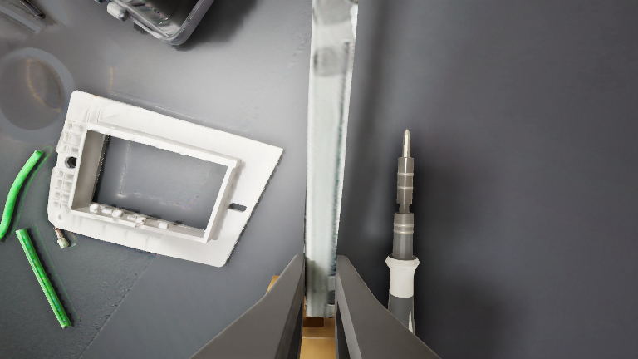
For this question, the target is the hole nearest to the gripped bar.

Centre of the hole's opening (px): (307, 318)
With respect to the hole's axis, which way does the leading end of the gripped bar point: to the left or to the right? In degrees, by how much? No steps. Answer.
0°
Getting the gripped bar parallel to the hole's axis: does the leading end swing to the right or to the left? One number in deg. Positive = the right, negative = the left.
0
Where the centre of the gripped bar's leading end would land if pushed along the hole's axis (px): (319, 321)
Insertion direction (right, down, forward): [-0.03, 1.00, 0.07]
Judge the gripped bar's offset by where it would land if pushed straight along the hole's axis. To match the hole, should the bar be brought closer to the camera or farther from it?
Farther
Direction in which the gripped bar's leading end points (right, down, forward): [-0.03, 0.92, 0.39]
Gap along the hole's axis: 5.6 mm
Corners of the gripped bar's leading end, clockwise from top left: (307, 294), (334, 296), (333, 320), (304, 318)
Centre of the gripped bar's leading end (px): (320, 306)
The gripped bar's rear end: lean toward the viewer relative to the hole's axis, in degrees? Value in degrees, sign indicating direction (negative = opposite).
19
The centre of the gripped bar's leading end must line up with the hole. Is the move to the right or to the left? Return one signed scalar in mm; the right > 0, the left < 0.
-4.5
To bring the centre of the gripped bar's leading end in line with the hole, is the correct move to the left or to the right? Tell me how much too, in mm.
Left, 4.5 mm
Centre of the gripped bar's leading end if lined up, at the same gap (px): (308, 303)
